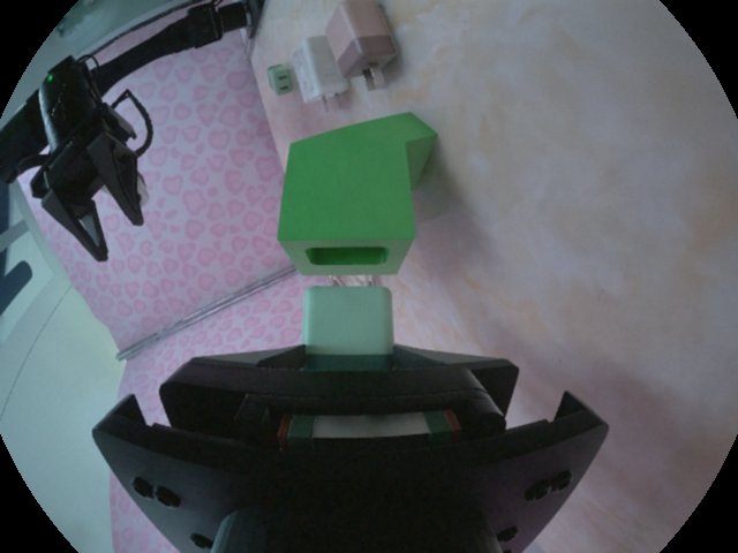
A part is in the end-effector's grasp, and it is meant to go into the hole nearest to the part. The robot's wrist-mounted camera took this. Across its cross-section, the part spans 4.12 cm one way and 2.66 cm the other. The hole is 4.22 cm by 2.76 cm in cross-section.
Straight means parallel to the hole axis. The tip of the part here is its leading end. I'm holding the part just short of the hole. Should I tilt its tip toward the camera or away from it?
Toward the camera.
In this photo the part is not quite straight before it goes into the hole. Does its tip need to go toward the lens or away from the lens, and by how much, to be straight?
Toward the lens, 7°
